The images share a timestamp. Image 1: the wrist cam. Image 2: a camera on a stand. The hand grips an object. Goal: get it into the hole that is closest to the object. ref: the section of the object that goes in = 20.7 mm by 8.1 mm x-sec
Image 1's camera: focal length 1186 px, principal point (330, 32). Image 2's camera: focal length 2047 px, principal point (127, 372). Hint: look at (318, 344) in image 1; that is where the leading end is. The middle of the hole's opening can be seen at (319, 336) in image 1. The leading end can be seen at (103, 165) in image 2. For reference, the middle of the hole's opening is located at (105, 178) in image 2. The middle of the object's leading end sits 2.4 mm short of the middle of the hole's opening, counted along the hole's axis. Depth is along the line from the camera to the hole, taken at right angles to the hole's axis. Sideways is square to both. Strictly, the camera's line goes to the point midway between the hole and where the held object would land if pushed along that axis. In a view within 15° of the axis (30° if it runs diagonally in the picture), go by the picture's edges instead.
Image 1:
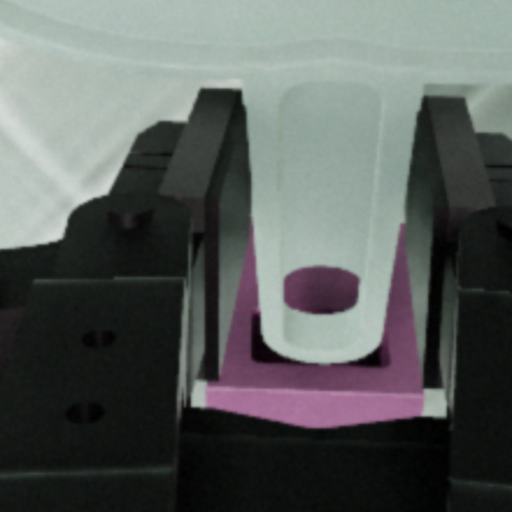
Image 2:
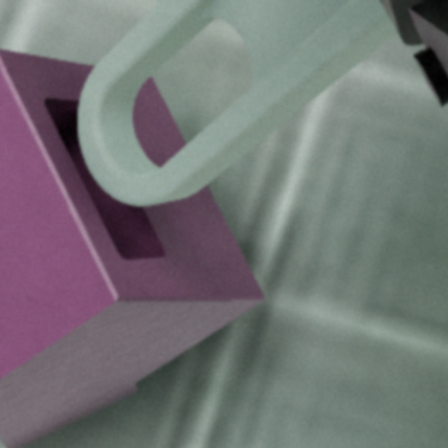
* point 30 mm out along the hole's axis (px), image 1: (327, 219)
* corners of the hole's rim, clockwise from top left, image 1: (252, 306), (387, 311), (389, 367), (248, 362)
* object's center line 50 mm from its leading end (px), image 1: (326, 187)
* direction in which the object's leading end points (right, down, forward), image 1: [-0.03, 0.65, 0.76]
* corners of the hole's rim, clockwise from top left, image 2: (39, 94), (90, 102), (169, 260), (121, 259)
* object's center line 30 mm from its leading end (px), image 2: (254, 31)
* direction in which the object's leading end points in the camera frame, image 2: [-0.62, 0.48, 0.63]
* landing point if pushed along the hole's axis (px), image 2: (89, 175)
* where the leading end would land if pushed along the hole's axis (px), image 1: (317, 353)
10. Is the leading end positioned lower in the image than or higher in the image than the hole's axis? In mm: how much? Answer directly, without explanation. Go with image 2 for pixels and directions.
higher, 1.5 mm
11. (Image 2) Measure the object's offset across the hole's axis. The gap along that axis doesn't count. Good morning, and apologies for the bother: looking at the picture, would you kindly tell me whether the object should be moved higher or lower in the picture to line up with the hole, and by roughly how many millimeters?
Lower, by 1.5 mm
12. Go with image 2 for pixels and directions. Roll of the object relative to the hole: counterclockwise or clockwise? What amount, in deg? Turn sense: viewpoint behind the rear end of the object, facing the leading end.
clockwise, 0.6°
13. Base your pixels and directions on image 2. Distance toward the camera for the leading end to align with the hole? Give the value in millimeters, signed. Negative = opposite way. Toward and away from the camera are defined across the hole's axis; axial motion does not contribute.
-3.4
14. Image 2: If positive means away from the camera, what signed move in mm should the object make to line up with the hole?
+3.4 mm
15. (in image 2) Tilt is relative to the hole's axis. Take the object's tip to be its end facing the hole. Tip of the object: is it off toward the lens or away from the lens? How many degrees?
Away from the lens, 11.1°
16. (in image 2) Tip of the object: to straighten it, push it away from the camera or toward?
Toward
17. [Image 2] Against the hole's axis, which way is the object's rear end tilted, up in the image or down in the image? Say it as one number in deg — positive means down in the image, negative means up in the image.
-4.8
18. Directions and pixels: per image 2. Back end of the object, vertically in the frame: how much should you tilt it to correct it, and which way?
4.8°, down
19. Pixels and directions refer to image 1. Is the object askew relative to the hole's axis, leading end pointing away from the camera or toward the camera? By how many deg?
away, 12.1°
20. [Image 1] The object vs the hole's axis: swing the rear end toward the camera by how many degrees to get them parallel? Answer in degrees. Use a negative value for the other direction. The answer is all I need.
-12.1
